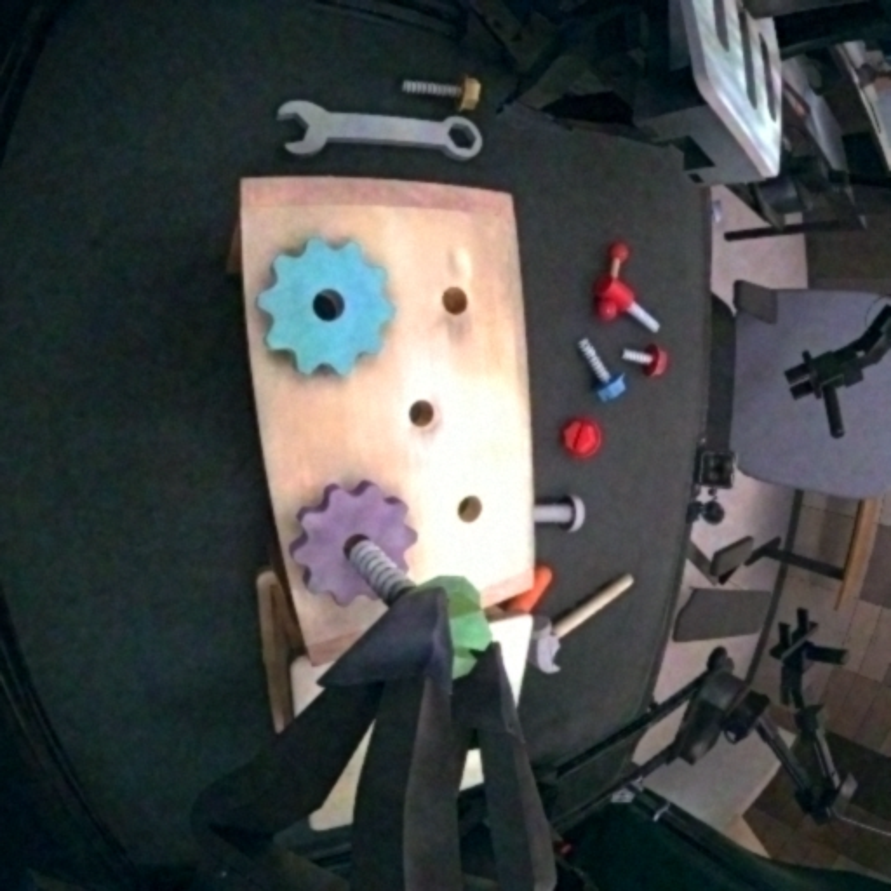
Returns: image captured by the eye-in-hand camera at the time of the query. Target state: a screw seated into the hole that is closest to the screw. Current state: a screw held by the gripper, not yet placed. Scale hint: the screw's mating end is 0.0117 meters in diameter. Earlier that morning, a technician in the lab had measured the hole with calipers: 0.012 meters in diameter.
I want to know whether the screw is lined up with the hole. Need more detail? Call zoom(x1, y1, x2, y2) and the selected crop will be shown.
zoom(310, 500, 490, 680)
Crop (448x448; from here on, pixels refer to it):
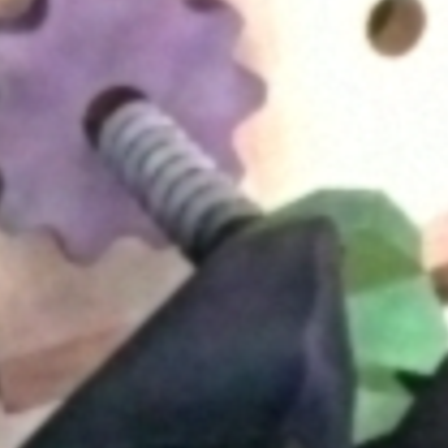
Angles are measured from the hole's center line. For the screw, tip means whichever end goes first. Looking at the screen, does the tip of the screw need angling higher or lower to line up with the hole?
Lower
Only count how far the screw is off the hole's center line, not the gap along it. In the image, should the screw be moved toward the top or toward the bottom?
Bottom
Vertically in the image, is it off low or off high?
High
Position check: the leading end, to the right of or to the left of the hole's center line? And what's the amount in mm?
left, 3.8 mm
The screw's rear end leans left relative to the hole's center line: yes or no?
no
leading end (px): [128, 129]
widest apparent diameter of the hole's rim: 73 px
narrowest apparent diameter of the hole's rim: 65 px
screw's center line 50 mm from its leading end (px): [319, 329]
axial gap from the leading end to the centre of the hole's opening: 16.7 mm
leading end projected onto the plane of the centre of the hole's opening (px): [94, 92]
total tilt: 11 degrees
